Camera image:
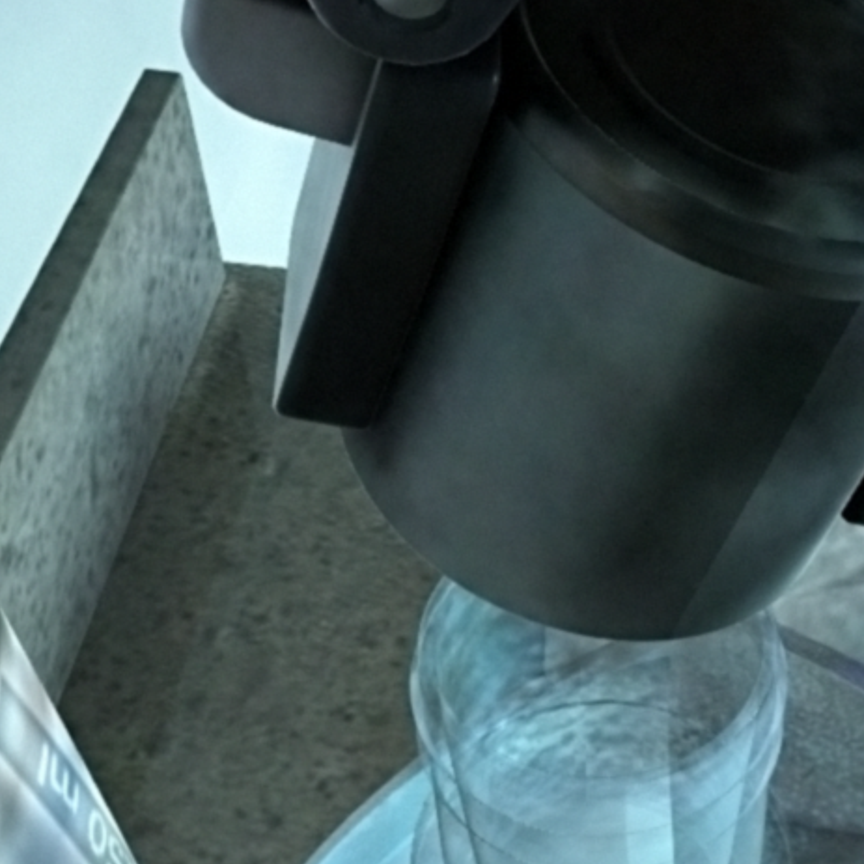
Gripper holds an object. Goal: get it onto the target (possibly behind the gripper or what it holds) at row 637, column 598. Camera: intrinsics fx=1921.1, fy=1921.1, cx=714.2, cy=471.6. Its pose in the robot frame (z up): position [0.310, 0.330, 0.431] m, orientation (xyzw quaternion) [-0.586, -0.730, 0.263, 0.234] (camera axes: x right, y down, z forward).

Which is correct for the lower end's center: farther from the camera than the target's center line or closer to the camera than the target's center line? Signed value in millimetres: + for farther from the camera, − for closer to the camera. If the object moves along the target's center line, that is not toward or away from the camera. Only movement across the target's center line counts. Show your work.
Lower end at [588, 431], target at [598, 637]
Gap along the axis ≈ 30.0 mm
Pushed straight on, it lands at [593, 644]
Its miss has a component of 6.2 px closer to the camera
Scale that way ≈ 8.47 px/mm
Offset = 6.2 / 8.47 = 0.7 mm
Answer: -0.7
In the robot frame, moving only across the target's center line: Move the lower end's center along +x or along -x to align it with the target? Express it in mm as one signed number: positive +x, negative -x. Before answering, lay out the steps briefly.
Move right ≈ 0.5 mm, along [-0.26, 0.97, 0.00]
Move farther from the camera ≈ 0.7 mm, along [-0.97, -0.26, 0.00]
x: 0.5 × -0.26 + 0.7 × -0.97 = -0.8 mm
Answer: -0.8
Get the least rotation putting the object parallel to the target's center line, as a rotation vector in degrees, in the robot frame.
[18, 3, 0]
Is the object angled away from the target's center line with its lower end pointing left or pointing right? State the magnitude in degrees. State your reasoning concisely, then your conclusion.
Lower end at [588, 431]
30 mm back along its center line: [712, 175]
If it were straight, that would be at [581, 150]
The difference has a component of 131.1 px right
At about 13.84 px/mm, that's 131.1 / 13.84 = 9.5 mm
Its top leans asin(9.5 / 30) = 18° that way, so its lower end points left
Answer: Left, 18°
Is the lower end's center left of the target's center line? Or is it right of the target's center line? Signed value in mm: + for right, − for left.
-0.5
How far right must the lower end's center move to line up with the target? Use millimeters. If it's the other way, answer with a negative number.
0.5
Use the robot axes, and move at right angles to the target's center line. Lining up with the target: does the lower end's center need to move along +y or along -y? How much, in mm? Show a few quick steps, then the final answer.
Move right ≈ 0.5 mm, along [-0.26, 0.97, 0.00]
Move farther from the camera ≈ 0.7 mm, along [-0.97, -0.26, 0.00]
y: 0.5 × 0.97 + 0.7 × -0.26 = 0.3 mm
Answer: +y, 0.3 mm
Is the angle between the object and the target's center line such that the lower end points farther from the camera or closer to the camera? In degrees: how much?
Farther, 2°
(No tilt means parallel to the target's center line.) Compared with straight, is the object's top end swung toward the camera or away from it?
The top end is swung toward the camera.
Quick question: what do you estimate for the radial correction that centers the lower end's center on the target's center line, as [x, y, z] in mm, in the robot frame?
[-0.8, 0.3, 0.0]
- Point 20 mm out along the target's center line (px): [595, 502]
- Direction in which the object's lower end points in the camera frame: [-0.35, 0.60, 0.72]
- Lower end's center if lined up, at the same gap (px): [594, 425]
